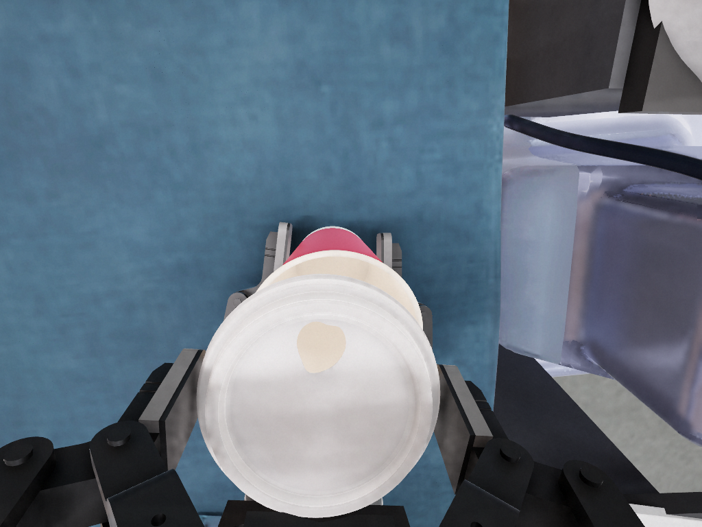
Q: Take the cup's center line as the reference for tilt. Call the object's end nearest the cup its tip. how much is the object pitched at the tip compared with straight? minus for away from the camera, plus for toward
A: -12°
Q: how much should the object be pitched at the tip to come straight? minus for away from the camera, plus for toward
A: +12°
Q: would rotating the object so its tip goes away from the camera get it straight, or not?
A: no
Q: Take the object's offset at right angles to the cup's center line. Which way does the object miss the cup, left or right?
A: left
